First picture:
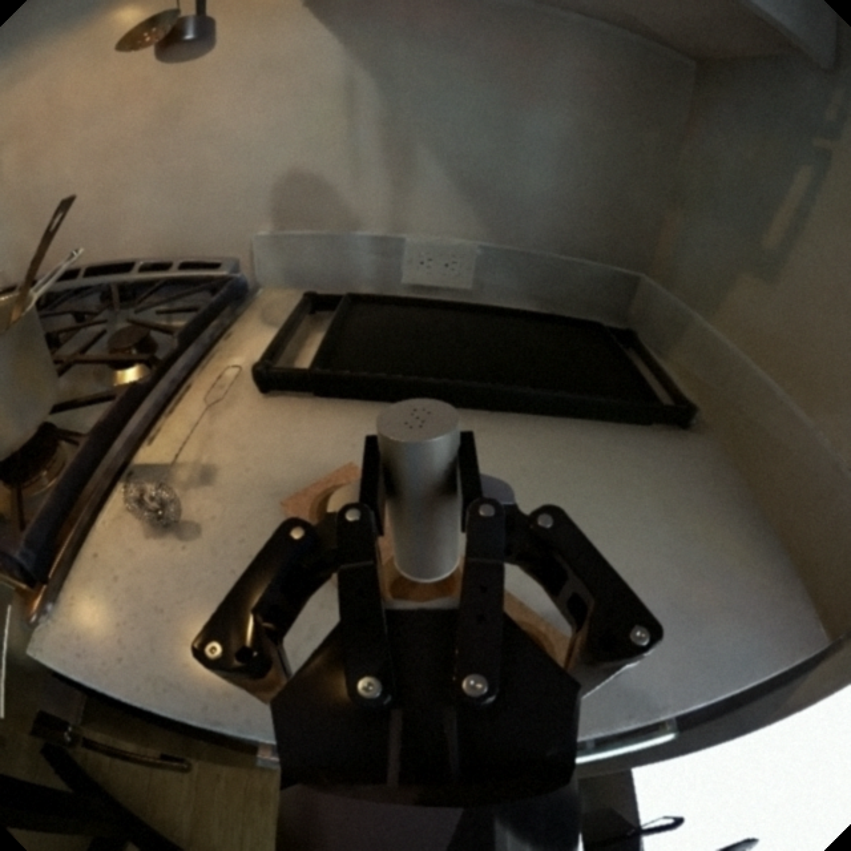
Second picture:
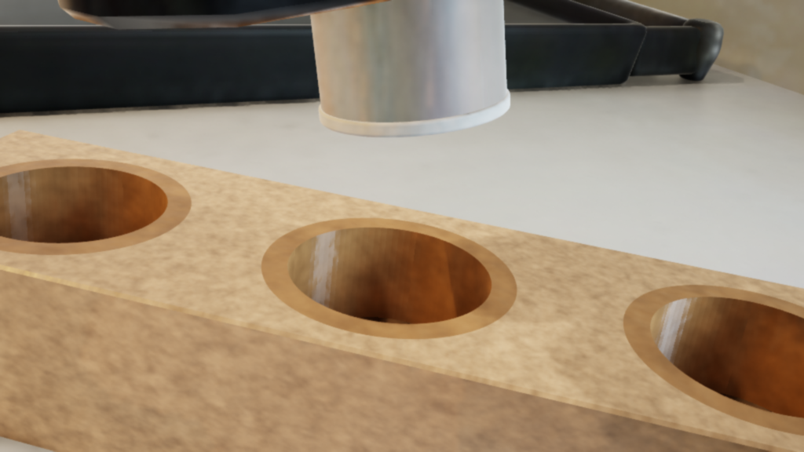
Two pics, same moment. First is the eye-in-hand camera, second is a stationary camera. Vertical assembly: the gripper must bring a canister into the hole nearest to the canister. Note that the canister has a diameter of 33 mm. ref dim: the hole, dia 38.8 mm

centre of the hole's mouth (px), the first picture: (421,582)
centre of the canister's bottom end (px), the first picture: (426,556)
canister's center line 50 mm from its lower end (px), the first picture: (421,479)
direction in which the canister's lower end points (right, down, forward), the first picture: [0.05, 0.85, 0.52]
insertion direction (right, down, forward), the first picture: [-0.10, 0.77, 0.63]
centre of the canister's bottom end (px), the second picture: (414,111)
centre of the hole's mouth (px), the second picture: (390,270)
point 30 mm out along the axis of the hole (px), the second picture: (408,118)
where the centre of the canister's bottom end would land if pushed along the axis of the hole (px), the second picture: (394,276)
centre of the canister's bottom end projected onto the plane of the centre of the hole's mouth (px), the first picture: (421,585)
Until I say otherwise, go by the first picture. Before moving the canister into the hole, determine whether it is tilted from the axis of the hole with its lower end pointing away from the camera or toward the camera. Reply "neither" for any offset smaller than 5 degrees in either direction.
toward
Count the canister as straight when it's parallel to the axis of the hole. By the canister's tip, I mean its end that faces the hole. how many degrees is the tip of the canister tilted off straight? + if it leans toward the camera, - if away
+7°
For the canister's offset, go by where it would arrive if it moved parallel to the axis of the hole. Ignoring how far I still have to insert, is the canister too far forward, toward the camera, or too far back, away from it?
It's too far forward.
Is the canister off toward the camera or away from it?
toward
